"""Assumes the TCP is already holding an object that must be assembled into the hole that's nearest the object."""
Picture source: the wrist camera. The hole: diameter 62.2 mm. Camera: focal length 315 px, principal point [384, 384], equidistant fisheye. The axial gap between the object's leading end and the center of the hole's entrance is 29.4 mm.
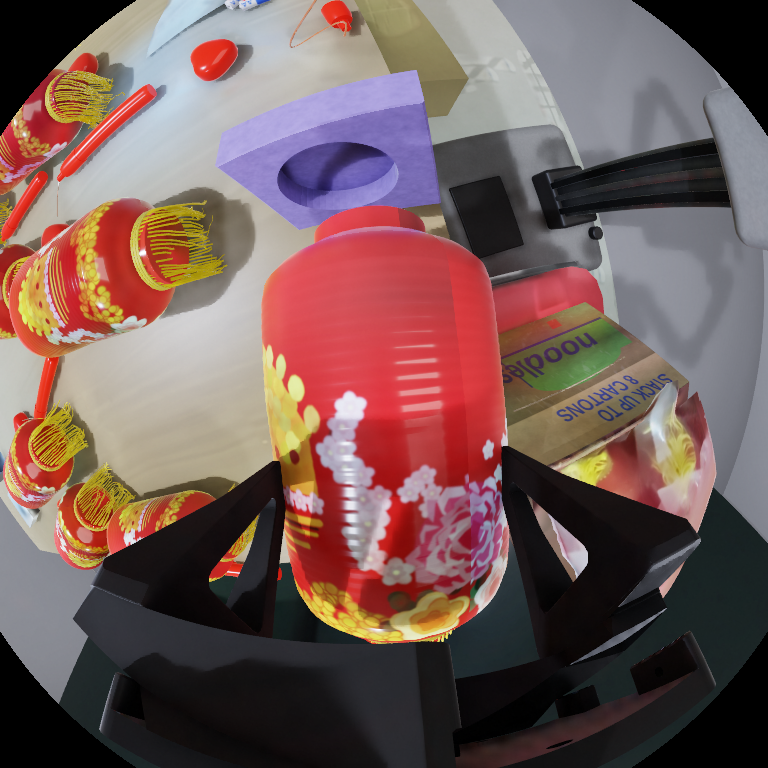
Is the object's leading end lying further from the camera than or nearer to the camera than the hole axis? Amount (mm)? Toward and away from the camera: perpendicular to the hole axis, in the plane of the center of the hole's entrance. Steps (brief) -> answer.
Leading end at [369, 233], hole at [338, 180]
Gap along the axis ≈ 29.4 mm
Pushed straight in, it lands at [366, 187]
Its miss has a component of 8.5 px further from the camera
Scale that way ≈ 1.02 px/mm
Offset = 8.5 / 1.02 = 8.3 mm
=> further, 8.3 mm

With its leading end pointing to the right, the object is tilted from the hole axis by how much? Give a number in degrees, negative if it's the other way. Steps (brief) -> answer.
Leading end at [369, 233]
50 mm back along its center line: [378, 328]
If it were straight, that would be at [377, 329]
The difference has a component of 1.5 px to the right
At about 2.11 px/mm, that's 1.5 / 2.11 = 0.7 mm
Its tail end leans asin(0.7 / 50) = 1° that way, so its leading end points to the left
=> -1

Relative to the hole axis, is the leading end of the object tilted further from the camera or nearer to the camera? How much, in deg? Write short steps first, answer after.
If it were straight, the object would be seen about 64° from end-on
It's seen about 62° from end-on
Its tail end leans 64 - 62 = 2° nearer to the camera, so its leading end points further from the camera
=> further, 2°
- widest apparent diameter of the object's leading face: 111 px
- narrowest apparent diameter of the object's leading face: 51 px
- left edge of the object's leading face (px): [314, 239]
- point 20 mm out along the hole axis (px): [339, 212]
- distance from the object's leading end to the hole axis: 16.8 mm
